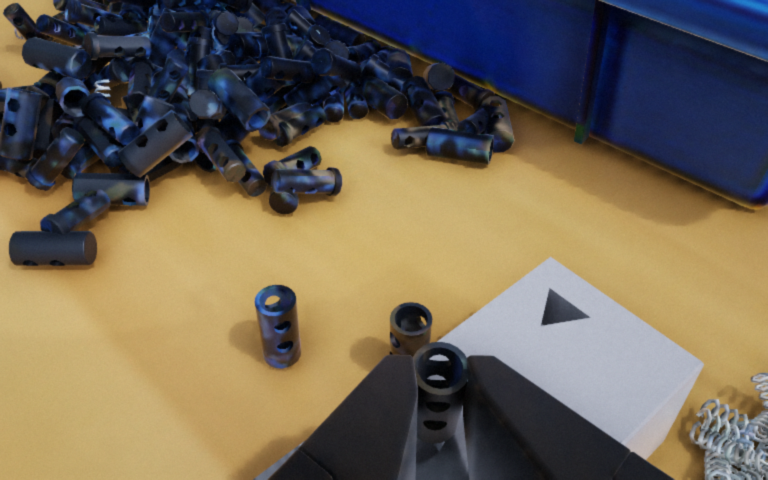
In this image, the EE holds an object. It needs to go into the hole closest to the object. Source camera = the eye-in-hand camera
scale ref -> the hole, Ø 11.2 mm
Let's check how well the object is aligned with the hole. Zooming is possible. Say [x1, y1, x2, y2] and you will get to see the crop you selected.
[310, 280, 510, 480]
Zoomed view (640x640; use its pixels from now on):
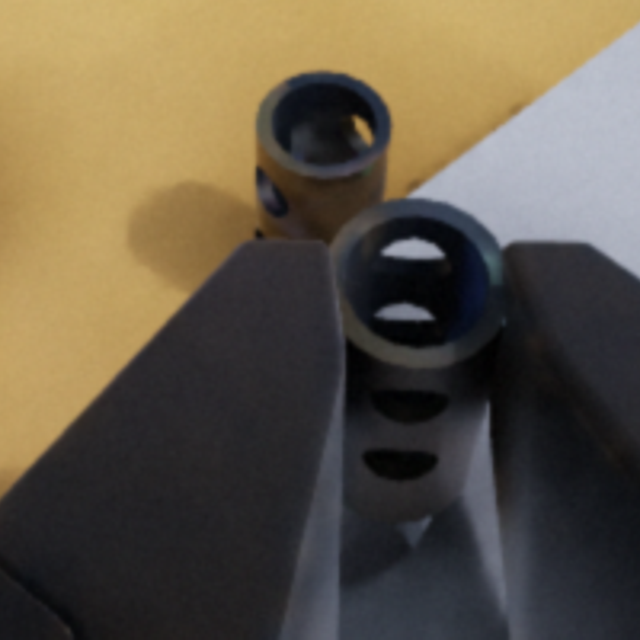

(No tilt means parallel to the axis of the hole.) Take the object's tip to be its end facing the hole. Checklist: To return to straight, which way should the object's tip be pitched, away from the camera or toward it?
The tip should be pitched 7° toward the camera.

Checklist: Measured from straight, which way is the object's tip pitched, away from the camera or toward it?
The tip is pitched 7° away from the camera.

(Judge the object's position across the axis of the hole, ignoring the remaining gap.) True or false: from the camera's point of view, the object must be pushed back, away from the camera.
False

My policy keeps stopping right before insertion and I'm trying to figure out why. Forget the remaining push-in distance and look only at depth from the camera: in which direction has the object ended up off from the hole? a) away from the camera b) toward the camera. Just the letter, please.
a

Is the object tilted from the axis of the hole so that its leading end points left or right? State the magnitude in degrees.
Left, 1 degree
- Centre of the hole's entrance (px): (324, 482)
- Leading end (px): (392, 446)
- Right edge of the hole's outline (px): (436, 492)
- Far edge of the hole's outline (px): (331, 385)
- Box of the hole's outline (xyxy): [213, 386, 434, 585]
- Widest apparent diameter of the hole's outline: 222 px
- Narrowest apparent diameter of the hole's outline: 198 px
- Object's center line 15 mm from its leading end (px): (412, 311)
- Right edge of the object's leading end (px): (476, 454)
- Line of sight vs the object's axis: 24 degrees
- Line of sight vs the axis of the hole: 30 degrees
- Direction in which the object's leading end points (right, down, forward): [-0.01, 0.61, 0.80]
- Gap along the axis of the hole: 1.1 mm
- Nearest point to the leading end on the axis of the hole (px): (324, 471)
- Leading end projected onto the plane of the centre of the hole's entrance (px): (391, 457)
